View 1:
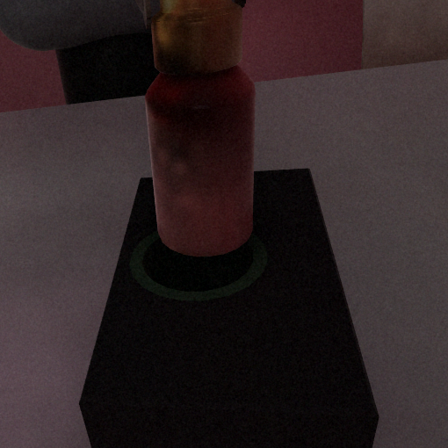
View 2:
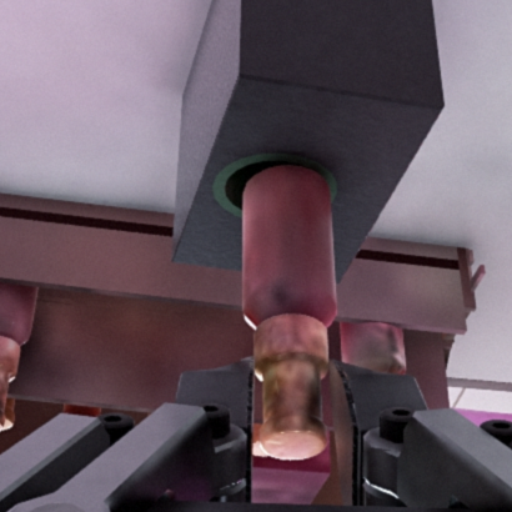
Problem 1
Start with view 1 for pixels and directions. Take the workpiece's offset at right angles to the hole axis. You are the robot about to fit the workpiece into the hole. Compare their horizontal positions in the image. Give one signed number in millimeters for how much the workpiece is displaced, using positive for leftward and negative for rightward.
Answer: -2 mm
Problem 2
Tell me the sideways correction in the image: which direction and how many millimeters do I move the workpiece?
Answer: Left, 2 mm
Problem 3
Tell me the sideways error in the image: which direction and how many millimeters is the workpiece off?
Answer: Right, 2 mm
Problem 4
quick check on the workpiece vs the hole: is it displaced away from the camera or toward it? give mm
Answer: away from the camera, 4 mm
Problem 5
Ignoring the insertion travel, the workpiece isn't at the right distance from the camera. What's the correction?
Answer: Bring it closer to the camera.
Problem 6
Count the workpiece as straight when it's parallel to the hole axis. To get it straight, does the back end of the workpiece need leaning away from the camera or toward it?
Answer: Toward the camera
